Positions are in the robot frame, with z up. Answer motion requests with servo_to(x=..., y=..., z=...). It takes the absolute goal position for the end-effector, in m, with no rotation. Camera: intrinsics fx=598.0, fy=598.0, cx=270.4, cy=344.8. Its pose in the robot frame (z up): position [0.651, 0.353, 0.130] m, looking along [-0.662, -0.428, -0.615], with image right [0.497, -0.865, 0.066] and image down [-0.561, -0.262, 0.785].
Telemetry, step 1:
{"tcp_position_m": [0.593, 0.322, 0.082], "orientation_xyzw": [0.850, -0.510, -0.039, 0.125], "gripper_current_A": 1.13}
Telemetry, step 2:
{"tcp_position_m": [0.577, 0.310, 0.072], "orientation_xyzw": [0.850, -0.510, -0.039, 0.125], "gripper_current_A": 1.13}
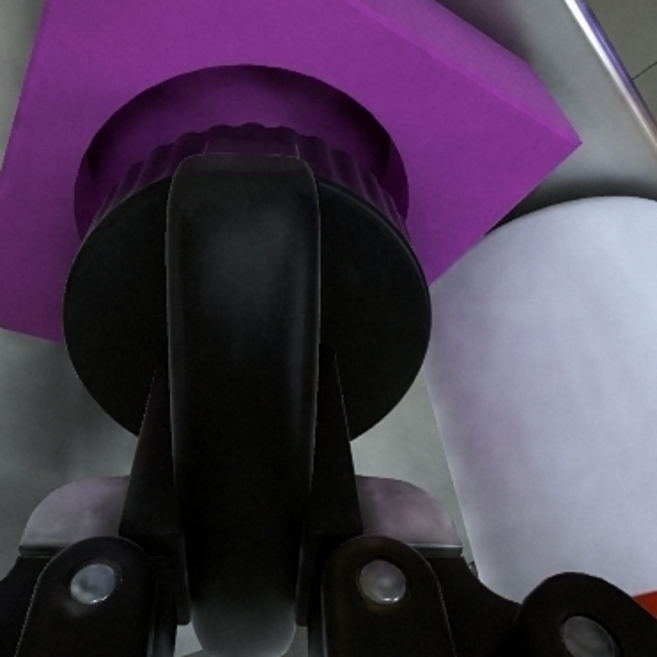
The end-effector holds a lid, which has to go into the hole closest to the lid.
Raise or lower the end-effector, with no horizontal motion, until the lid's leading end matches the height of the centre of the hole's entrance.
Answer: servo_to(x=0.577, y=0.310, z=0.062)
